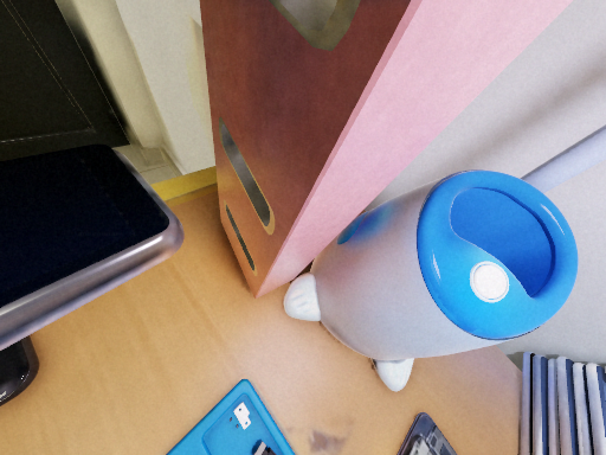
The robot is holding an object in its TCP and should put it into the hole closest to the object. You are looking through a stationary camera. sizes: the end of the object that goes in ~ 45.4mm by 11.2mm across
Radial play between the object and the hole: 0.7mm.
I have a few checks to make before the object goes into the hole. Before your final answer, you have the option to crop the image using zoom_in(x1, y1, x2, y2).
zoom_in(0, 0, 370, 370)
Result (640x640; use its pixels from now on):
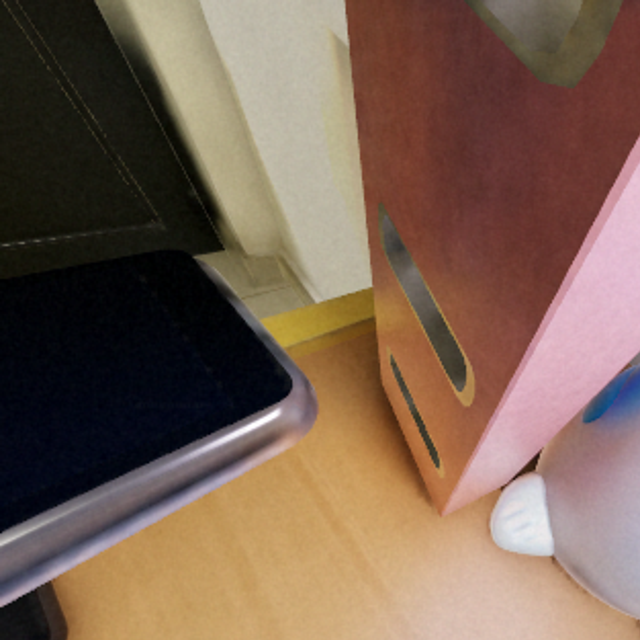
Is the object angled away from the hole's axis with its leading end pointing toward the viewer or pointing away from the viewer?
Away
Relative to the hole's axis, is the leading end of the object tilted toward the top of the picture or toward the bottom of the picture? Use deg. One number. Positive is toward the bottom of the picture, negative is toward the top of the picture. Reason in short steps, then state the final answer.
Leading end at (266, 329)
20 mm back along its center line: (114, 381)
If it were straight, that would be at (107, 357)
The difference has a component of 26.6 px toward the bottom of the picture
At about 7.49 px/mm, that's 26.6 / 7.49 = 3.6 mm
Its back end leans asin(3.6 / 20) = 10° that way, so its leading end points toward the top of the picture
=> -10
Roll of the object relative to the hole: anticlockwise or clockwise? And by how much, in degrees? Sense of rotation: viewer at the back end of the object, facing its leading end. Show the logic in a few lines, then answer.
Across its leading end, its midline runs from (256, 310) to (275, 346)
Matched to the hole, that would run from (258, 312) to (273, 344)
So it's rolled about 7° anticlockwise
=> Anticlockwise, 7°
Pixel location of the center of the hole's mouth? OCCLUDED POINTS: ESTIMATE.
(420, 300)
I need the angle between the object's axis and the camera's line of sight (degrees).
83°
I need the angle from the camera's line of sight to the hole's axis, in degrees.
73°
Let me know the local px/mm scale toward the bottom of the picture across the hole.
4.8
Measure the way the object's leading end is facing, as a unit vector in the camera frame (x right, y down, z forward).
[0.66, -0.49, 0.57]
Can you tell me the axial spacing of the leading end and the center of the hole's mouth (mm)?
28.6 mm
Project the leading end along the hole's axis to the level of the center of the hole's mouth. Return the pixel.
(420, 302)
